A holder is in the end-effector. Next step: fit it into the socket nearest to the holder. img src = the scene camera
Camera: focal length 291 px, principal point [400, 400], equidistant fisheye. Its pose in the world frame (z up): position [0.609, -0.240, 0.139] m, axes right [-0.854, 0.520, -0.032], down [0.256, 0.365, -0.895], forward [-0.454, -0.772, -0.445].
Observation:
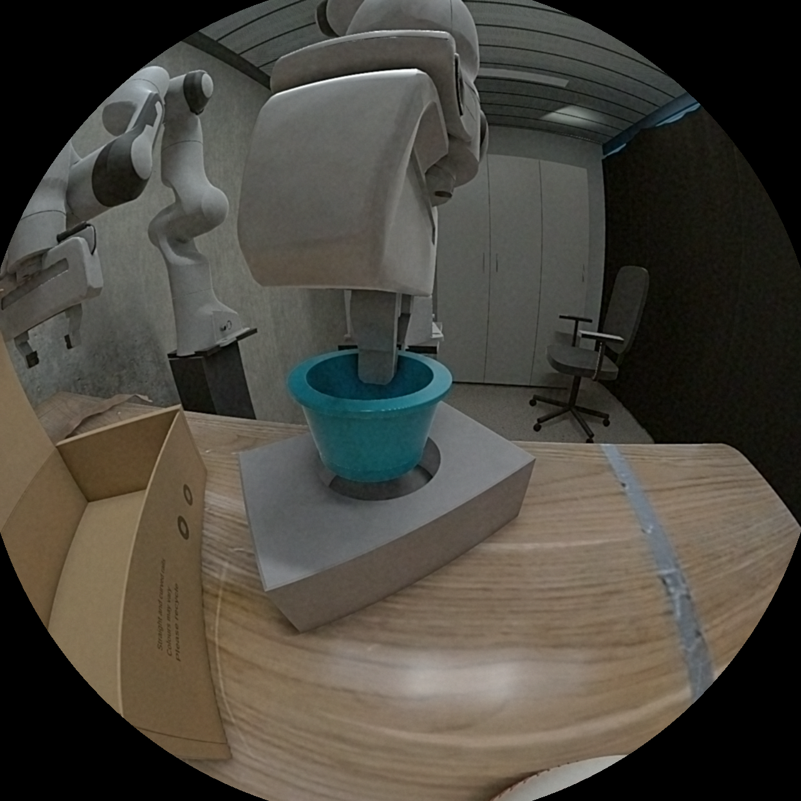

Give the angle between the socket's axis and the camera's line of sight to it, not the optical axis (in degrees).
53
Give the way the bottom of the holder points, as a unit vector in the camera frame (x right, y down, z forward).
[-0.03, 0.89, 0.45]
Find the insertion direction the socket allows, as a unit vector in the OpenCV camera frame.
[0.03, 0.90, 0.44]
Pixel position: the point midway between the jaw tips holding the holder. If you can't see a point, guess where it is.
[382, 376]
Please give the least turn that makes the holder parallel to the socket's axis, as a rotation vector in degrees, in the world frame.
[2, 3, 0]
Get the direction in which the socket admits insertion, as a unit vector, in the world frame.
[0.00, 0.00, -1.00]
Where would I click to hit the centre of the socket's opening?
[378, 456]
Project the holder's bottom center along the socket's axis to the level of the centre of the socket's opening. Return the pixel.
[371, 452]
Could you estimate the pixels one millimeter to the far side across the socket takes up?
1.1
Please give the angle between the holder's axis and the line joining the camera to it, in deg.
54
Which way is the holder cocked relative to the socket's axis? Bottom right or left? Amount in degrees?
4° left
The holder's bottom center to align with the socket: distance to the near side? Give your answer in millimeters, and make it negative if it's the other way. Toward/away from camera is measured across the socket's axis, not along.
4.2
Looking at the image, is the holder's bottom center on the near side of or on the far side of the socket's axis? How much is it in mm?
4.2 mm to the far side
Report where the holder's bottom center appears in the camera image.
[371, 447]
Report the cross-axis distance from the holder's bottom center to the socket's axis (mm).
5.4
